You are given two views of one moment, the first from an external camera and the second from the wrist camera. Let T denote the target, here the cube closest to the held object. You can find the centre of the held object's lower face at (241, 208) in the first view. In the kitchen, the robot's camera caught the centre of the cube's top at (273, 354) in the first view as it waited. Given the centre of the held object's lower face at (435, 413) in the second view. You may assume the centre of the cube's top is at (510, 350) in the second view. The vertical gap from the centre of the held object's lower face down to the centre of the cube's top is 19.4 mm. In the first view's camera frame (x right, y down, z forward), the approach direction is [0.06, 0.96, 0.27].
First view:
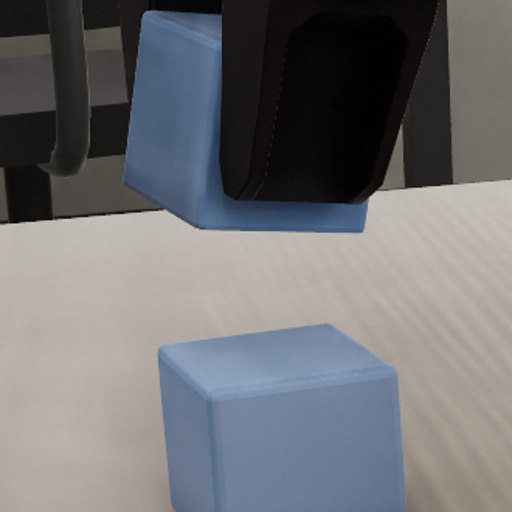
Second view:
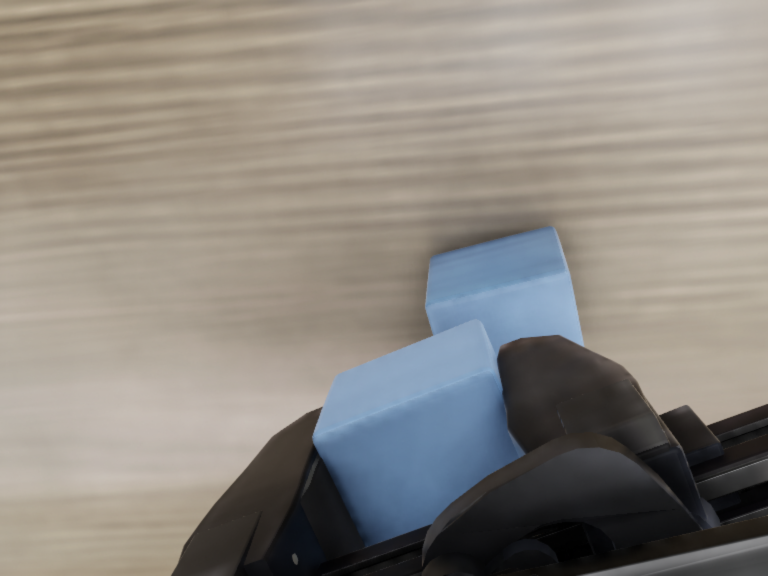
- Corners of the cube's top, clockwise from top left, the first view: (154, 343), (333, 319), (399, 365), (206, 392)
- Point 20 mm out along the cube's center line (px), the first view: (265, 223)
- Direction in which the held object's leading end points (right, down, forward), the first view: [-0.13, 0.95, 0.27]
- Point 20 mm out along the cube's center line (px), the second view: (518, 403)
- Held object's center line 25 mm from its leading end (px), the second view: (434, 477)
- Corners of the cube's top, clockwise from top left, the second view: (422, 303), (569, 270), (595, 395), (457, 422)
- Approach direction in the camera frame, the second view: [0.08, -0.40, 0.91]
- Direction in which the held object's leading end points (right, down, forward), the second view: [0.07, -0.23, 0.97]
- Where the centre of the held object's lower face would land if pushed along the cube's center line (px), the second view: (436, 362)
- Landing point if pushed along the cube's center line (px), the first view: (248, 330)
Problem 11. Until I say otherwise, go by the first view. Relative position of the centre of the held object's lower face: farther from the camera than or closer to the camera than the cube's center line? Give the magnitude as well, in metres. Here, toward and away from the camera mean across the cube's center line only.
Farther, 0.015 m
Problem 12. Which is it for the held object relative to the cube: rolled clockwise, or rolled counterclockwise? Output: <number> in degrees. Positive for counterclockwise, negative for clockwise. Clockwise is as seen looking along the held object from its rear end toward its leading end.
+9.0
